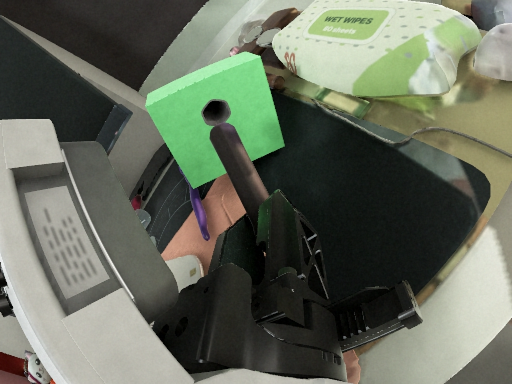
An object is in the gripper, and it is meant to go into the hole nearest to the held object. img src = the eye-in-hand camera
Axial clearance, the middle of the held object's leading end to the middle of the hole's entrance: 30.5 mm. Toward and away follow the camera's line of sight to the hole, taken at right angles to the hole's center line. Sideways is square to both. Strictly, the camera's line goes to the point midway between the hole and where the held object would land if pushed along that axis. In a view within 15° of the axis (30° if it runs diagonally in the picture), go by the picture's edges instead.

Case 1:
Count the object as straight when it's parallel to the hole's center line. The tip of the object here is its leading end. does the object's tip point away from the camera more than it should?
no
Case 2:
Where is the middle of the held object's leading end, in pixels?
(220, 129)
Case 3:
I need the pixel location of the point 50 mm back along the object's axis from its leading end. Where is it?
(250, 189)
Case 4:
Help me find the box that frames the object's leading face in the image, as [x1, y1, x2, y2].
[209, 120, 231, 138]
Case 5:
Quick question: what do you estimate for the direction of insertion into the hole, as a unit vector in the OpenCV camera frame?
[-0.34, -0.59, 0.73]
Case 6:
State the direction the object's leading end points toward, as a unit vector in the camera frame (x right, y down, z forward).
[-0.42, -0.82, 0.40]
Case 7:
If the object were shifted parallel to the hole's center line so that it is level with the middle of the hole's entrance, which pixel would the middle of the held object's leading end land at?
(211, 115)
